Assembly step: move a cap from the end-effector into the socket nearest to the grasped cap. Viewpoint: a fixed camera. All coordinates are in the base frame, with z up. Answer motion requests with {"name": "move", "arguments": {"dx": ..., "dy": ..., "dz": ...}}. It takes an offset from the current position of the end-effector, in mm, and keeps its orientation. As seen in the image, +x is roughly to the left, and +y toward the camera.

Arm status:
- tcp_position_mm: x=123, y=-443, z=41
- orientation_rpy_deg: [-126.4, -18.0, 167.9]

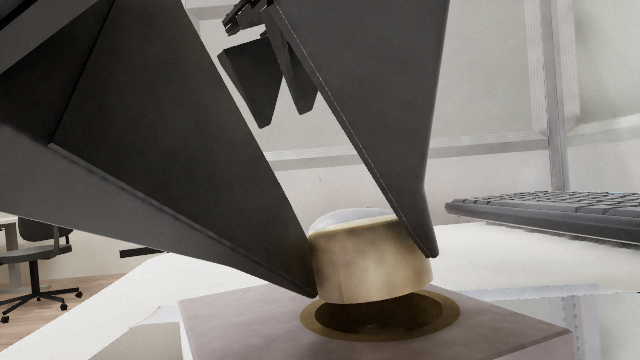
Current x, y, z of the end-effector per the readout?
x=123, y=-443, z=41

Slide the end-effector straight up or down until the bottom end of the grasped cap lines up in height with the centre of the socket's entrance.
{"name": "move", "arguments": {"dx": 0, "dy": 0, "dz": -6}}
